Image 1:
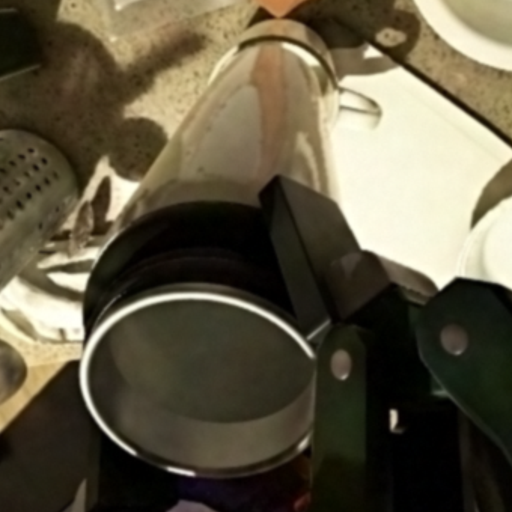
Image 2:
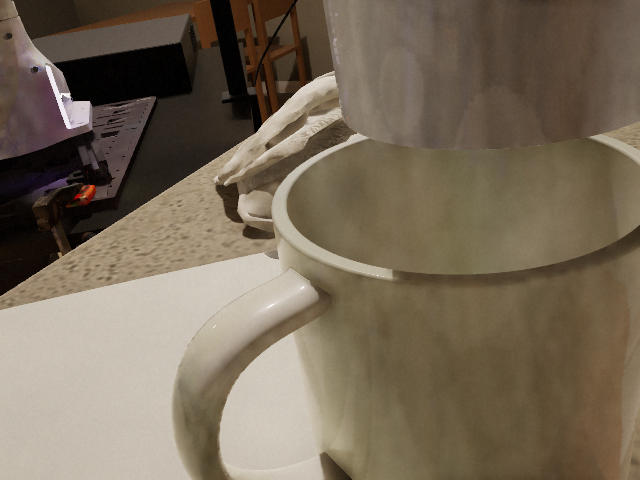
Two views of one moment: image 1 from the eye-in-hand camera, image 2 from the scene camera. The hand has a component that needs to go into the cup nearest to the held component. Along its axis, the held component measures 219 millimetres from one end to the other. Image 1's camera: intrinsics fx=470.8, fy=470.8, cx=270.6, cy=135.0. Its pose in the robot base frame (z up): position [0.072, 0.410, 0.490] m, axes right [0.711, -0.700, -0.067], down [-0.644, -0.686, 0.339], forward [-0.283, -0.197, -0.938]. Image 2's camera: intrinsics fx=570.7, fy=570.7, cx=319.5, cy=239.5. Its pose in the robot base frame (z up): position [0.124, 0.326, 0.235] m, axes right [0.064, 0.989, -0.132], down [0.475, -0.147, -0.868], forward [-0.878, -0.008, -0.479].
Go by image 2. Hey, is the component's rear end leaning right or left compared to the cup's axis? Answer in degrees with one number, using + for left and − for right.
1

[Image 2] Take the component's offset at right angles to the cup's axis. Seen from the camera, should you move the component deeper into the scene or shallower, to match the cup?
Deeper

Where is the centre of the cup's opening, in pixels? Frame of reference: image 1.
x=272, y=103

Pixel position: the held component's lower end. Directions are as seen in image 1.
x=267, y=98

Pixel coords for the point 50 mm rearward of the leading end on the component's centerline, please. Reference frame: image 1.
x=261, y=124

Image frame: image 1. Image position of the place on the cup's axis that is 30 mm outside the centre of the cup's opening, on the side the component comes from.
x=269, y=116

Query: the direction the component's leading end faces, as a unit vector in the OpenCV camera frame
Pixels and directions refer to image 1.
[0.05, -0.36, 0.93]

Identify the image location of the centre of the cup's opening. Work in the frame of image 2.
x=456, y=179

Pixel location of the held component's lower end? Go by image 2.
x=496, y=92

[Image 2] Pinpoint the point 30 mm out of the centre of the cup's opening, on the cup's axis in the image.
x=454, y=54

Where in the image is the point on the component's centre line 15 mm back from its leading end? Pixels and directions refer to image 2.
x=495, y=21

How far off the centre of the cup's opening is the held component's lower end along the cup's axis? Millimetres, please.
21.7 mm

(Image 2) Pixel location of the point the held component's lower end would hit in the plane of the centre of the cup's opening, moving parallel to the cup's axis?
x=494, y=182

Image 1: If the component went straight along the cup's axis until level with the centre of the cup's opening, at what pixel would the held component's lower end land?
x=269, y=90

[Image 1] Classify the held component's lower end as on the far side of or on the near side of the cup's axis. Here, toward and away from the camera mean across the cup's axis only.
Near side

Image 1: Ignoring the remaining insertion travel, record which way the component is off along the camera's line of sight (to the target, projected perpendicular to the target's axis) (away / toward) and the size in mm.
Toward, 8.3 mm
